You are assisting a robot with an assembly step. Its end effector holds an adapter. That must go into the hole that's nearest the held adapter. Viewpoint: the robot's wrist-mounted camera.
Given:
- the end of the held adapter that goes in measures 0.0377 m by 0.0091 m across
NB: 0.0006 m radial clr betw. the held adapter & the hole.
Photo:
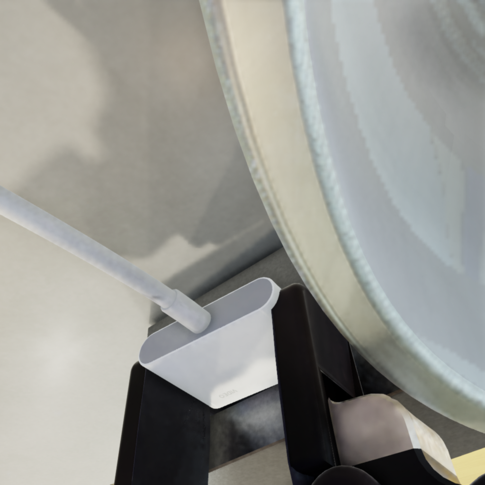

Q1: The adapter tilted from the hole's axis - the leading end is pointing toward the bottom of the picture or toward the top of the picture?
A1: Down
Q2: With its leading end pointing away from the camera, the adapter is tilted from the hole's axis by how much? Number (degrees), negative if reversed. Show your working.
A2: Leading end at [267, 372]
50 mm back along its center line: [121, 258]
If it were straight, that would be at [115, 263]
The difference has a component of 1.3 px nearer to the camera
At about 2.18 px/mm, that's 1.3 / 2.18 = 0.6 mm
Its tail end leans asin(0.6 / 50) = 1° that way, so its leading end points further from the camera
=> +1
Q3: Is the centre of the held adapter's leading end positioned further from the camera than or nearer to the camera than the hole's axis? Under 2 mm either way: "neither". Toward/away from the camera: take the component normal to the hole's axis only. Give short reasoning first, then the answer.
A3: Leading end at [267, 372], hole at [256, 375]
Gap along the axis ≈ 4.1 mm
Pushed straight in, it lands at [276, 379]
Its miss has a component of 18.6 px nearer to the camera
Scale that way ≈ 2.86 px/mm
Offset = 18.6 / 2.86 = 6.5 mm
=> Nearer
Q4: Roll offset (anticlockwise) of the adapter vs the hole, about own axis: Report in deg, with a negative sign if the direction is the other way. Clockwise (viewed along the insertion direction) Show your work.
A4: Across its leading end, its midline runs from [207, 397] to [334, 344]
Matched to the hole, that would run from [207, 400] to [333, 341]
So it's rolled about 2° clockwise
=> -2
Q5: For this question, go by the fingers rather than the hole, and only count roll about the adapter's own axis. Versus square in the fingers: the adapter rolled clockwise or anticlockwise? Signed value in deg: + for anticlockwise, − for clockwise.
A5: +1
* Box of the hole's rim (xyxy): [200, 335, 318, 414]
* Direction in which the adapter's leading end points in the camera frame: [0.58, 0.59, 0.56]
